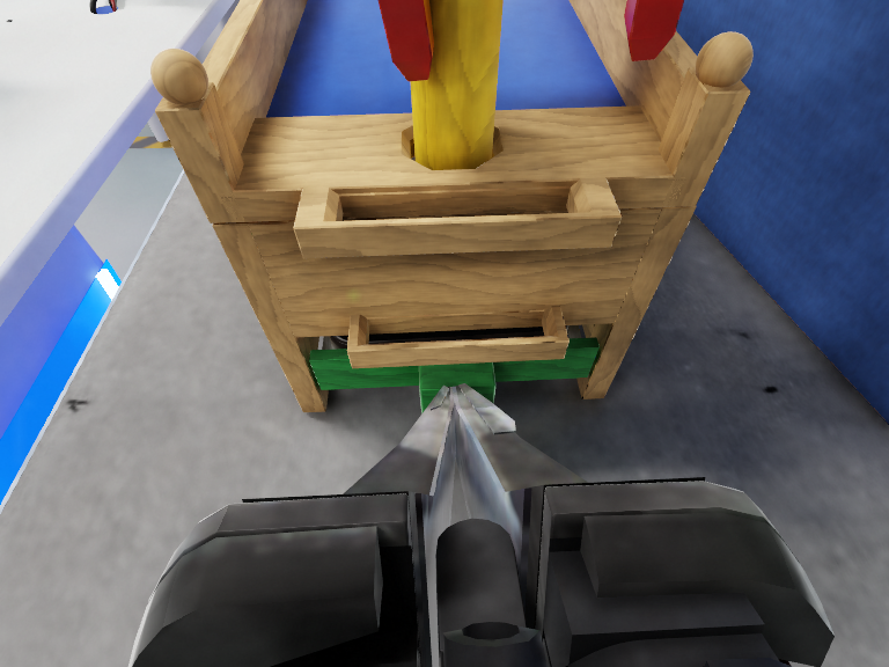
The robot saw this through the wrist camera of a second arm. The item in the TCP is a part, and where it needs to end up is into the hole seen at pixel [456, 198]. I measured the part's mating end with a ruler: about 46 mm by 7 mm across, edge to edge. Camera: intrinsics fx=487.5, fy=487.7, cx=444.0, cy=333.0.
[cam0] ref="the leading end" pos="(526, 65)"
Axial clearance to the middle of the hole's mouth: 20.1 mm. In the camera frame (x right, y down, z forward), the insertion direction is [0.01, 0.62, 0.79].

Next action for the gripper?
Swing the part's back end 6° to the right and 10° further from the camera, pivoting on its leading end. Twist it 6° anticlockwise, as seen from its back end. Shift the part 11 mm to the left and 12 mm nearer to the camera. Then slide it straight in.
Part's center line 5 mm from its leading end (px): (527, 37)
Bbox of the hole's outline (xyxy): [328, 180, 586, 219]
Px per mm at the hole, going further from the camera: 3.2
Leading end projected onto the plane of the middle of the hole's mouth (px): (515, 165)
